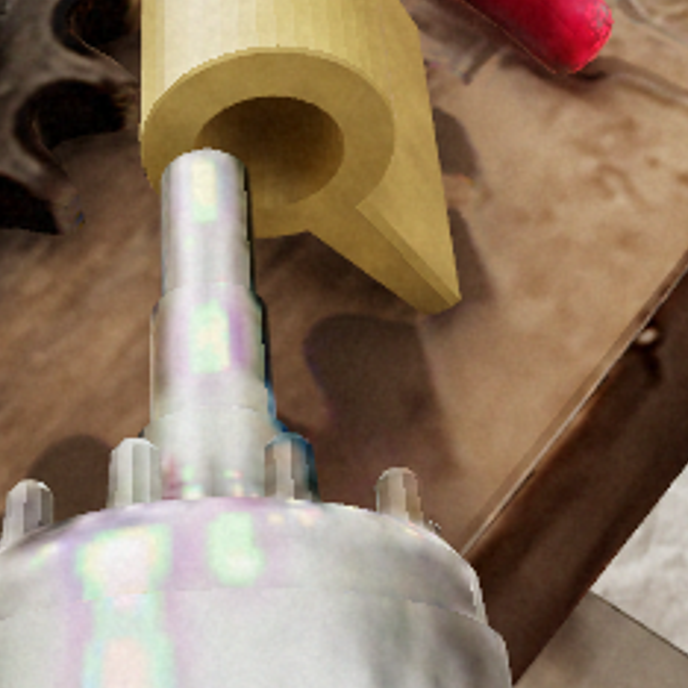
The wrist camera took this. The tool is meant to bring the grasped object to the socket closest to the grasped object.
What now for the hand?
Move the grasped object 8.0 mm right. Then push it straight in.

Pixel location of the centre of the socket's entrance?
[268, 155]

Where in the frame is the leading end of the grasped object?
[205, 177]

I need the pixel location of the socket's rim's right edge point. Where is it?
[345, 151]

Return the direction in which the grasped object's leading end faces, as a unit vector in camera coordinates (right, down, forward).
[-0.03, -0.91, 0.42]

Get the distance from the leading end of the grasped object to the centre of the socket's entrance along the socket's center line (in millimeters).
3.3 mm

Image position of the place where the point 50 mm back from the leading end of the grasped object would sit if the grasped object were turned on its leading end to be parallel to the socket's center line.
[214, 550]

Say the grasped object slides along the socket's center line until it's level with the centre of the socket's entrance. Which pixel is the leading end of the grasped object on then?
[205, 157]

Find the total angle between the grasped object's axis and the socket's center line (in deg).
1 deg
